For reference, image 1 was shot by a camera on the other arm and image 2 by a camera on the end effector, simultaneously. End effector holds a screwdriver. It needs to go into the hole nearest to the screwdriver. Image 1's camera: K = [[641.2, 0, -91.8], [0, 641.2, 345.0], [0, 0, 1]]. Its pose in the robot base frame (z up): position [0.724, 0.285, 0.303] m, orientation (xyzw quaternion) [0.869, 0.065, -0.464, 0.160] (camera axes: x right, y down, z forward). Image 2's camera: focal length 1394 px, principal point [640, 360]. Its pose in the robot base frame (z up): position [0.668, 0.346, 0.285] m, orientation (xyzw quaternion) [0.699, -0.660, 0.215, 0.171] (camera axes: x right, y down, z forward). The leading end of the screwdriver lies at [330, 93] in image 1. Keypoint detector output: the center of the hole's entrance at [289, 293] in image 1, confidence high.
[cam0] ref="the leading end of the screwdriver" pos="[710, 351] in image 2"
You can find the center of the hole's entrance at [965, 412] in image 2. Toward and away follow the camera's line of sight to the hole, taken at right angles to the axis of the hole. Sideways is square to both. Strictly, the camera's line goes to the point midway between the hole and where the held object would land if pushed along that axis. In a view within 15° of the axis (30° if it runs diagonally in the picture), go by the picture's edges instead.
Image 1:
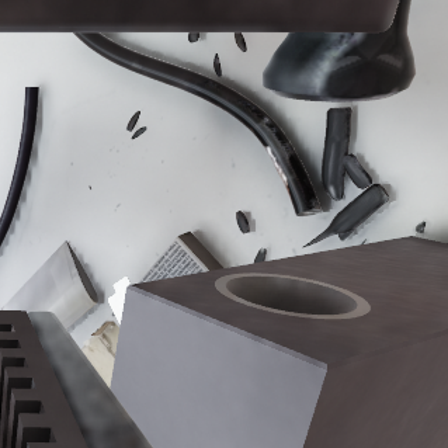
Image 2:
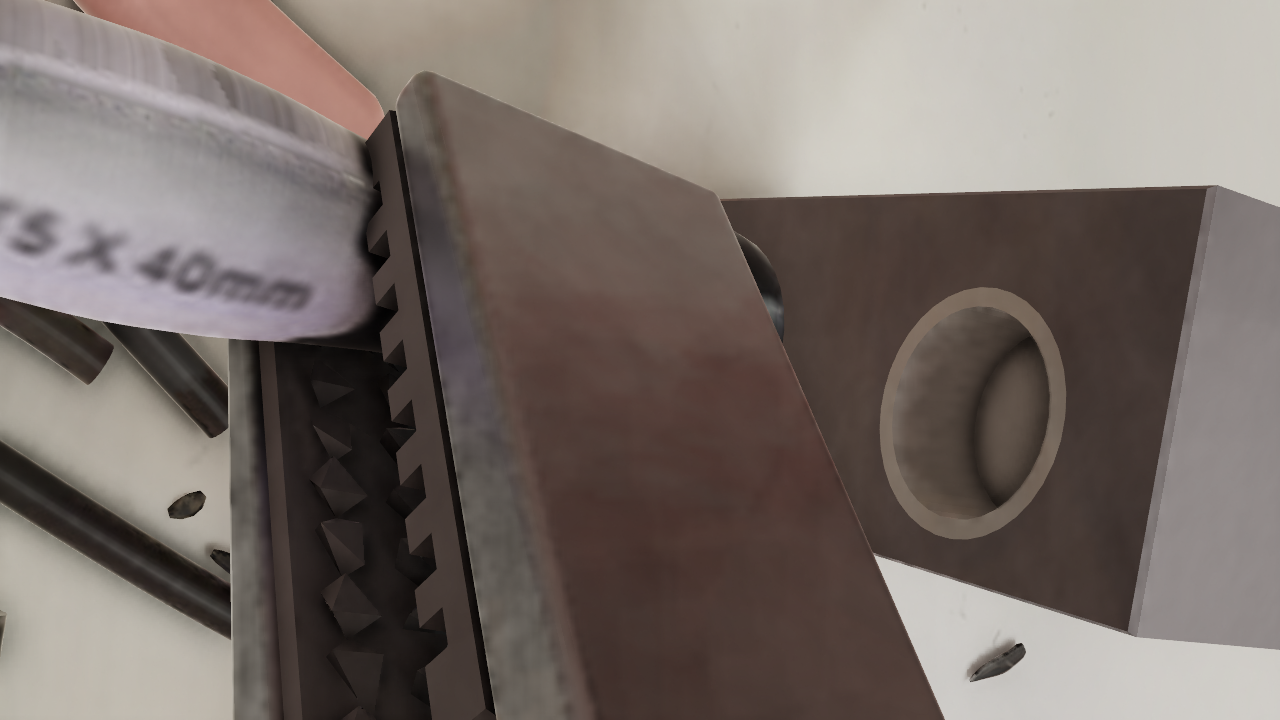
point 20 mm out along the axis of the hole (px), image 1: [322, 171]
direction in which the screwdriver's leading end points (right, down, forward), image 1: [0.08, 0.86, 0.50]
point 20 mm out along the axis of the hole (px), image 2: [790, 377]
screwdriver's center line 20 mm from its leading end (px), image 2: [493, 289]
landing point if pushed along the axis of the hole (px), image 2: [1001, 409]
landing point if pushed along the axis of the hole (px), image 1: [276, 298]
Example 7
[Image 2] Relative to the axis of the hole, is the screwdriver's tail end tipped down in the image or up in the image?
up
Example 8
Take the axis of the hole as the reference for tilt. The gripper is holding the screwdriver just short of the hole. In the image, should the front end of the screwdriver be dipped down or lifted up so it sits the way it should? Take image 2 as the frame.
up
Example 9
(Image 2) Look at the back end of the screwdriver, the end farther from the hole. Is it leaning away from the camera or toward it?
Toward it
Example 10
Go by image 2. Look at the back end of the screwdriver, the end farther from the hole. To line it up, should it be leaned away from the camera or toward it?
Away
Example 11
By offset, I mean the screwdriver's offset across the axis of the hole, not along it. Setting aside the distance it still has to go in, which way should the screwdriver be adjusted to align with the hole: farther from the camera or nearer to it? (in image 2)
Farther
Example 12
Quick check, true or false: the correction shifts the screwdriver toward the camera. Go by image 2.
False
